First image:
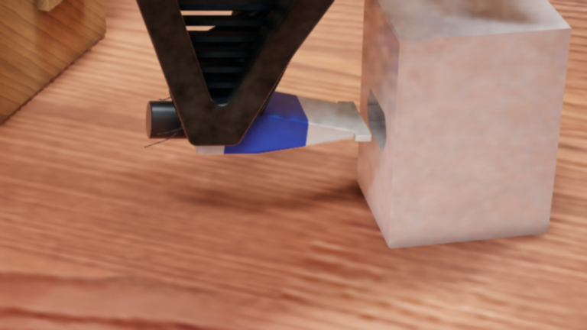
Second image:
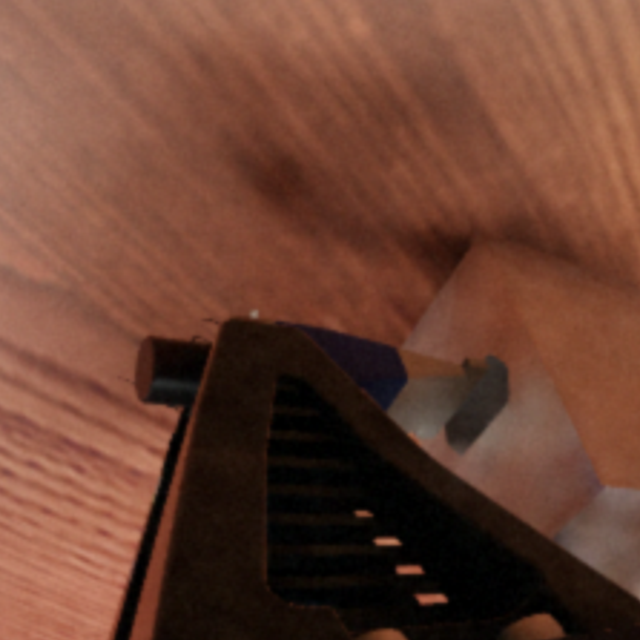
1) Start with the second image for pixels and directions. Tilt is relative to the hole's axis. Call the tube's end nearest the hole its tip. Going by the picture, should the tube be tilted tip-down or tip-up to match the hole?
tip-down
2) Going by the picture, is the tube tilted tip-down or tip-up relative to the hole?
tip-up
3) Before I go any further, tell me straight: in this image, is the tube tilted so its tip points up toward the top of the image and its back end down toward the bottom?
Yes
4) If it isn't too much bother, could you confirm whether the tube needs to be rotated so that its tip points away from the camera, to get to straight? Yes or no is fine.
No
